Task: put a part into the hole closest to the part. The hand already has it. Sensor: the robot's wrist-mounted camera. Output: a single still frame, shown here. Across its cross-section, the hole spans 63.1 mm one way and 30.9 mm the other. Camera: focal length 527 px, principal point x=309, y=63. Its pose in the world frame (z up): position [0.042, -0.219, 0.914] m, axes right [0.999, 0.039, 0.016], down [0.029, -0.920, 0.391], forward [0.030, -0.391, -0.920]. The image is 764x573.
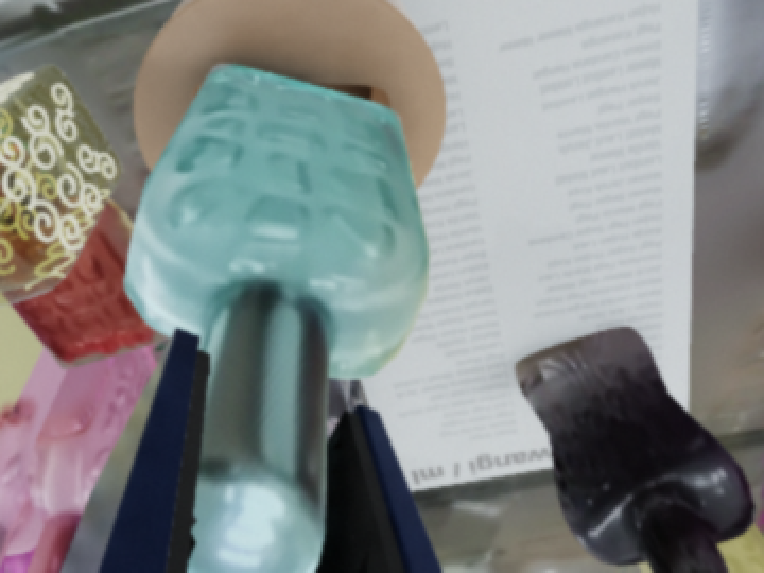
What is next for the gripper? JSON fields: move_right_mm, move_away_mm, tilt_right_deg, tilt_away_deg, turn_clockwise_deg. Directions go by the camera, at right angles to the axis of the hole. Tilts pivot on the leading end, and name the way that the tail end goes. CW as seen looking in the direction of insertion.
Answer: {"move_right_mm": -2.5, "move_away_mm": 5.1, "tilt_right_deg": 4, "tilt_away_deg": 1, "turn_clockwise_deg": -14}
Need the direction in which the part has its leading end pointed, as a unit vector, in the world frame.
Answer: [0.07, -0.01, -1.00]
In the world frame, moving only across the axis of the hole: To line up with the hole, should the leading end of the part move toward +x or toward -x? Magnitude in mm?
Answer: -x, 2 mm
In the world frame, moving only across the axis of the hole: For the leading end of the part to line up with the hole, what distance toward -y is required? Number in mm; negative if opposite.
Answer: 5
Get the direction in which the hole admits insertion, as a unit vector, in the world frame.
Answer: [0.00, 0.00, -1.00]
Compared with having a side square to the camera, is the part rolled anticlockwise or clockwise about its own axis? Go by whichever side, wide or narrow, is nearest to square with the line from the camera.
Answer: Clockwise
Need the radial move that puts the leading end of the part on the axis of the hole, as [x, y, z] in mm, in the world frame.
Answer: [-2.5, -5.1, 0.0]
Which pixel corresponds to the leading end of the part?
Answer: x=298, y=120
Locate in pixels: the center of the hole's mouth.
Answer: x=290, y=126
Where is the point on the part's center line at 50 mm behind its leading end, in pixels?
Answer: x=282, y=227
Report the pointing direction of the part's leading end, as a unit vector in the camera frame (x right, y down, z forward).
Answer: [0.05, -0.37, 0.93]
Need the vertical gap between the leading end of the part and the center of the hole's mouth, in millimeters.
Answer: 6 mm
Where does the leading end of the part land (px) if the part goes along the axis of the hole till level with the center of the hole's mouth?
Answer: x=298, y=112
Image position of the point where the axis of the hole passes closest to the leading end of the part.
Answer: x=290, y=134
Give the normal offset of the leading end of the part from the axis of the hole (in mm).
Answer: 6 mm
